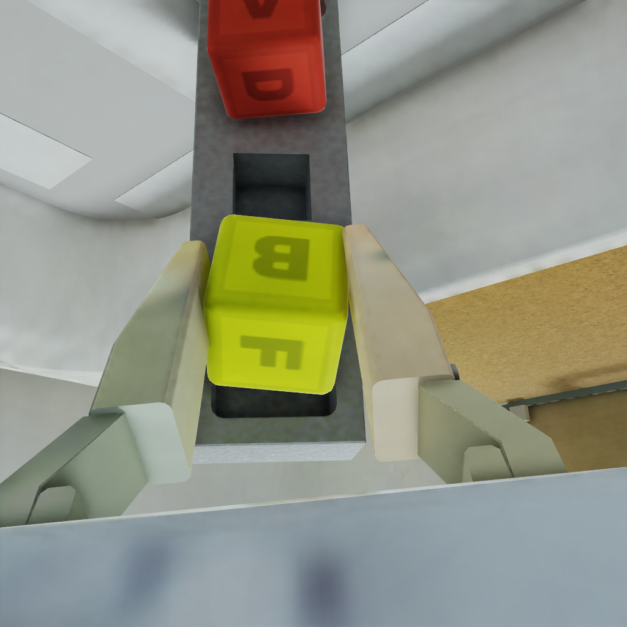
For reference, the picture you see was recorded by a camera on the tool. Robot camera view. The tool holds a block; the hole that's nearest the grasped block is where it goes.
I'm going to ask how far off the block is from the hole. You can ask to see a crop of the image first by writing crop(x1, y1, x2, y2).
crop(160, 220, 420, 480)
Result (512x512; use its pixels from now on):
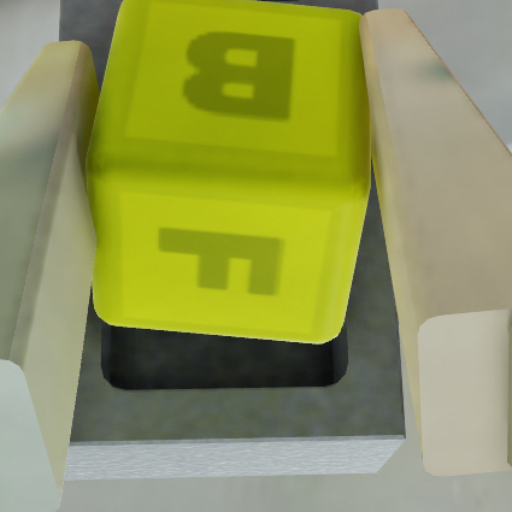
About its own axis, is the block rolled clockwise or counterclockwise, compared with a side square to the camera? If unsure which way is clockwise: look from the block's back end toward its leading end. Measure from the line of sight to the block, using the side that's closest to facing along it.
clockwise
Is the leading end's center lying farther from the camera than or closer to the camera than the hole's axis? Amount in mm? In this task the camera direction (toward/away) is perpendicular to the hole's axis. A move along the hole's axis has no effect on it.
closer, 0.1 mm
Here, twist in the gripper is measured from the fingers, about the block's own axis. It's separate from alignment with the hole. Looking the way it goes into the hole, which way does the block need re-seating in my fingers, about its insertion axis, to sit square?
Counterclockwise
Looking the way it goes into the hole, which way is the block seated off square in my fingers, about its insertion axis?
Clockwise
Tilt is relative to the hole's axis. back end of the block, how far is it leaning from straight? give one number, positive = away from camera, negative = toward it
+20.7°
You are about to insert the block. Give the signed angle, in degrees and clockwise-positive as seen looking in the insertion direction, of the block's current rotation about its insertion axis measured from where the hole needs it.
+6.2°
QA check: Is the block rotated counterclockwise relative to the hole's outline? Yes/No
No
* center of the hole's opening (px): (224, 269)
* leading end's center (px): (226, 248)
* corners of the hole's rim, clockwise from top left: (105, 158), (338, 158), (349, 386), (100, 390)
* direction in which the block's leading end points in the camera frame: [-0.09, 0.67, 0.74]
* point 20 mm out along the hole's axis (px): (227, 225)
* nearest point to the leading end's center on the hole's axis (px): (225, 247)
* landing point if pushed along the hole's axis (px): (224, 270)
